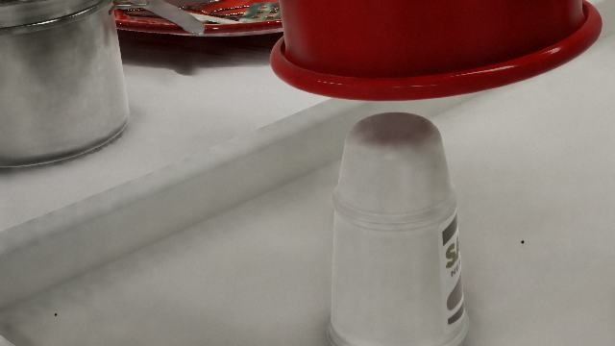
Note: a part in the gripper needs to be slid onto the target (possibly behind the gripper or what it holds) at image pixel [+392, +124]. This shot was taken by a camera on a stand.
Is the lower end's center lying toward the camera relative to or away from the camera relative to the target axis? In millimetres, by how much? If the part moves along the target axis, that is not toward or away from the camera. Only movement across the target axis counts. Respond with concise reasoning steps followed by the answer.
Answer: Lower end at (433, 47), target at (392, 124)
Gap along the axis ≈ 24.1 mm
Pushed straight on, it lands at (434, 126)
Its miss has a component of 3.1 px toward the camera
Scale that way ≈ 1.35 px/mm
Offset = 3.1 / 1.35 = 2.3 mm
Answer: 2.3 mm toward

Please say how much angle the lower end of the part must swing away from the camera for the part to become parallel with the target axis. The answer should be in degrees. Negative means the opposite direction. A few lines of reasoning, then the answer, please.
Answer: If it were straight, the part would be seen about 71° from end-on
It's seen about 73° from end-on
Its rear end leans 73 - 71 = 2° away from the camera, so its lower end points toward the camera
Answer: 2

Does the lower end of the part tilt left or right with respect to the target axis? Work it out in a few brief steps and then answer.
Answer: Lower end at (433, 47)
10 mm back along its center line: (429, 12)
If it were straight, that would be at (432, 12)
The difference has a component of 3.1 px left
At about 3.63 px/mm, that's 3.1 / 3.63 = 0.9 mm
Its rear end leans asin(0.9 / 10) = 5° that way, so its lower end points right
Answer: right

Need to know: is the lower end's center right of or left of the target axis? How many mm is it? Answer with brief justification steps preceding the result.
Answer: Lower end at (433, 47), target at (392, 124)
Gap along the axis ≈ 24.1 mm
Pushed straight on, it lands at (434, 126)
Its miss has a component of 41.6 px right
Scale that way ≈ 3.44 px/mm
Offset = 41.6 / 3.44 = 12.1 mm
Answer: 12.1 mm right

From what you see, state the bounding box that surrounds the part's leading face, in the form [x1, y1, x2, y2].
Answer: [273, 2, 600, 104]

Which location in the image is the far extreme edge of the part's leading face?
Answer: (430, 5)

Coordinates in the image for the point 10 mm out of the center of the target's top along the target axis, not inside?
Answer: (391, 92)

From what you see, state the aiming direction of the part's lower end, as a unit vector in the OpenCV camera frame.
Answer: [0.15, 0.91, 0.38]
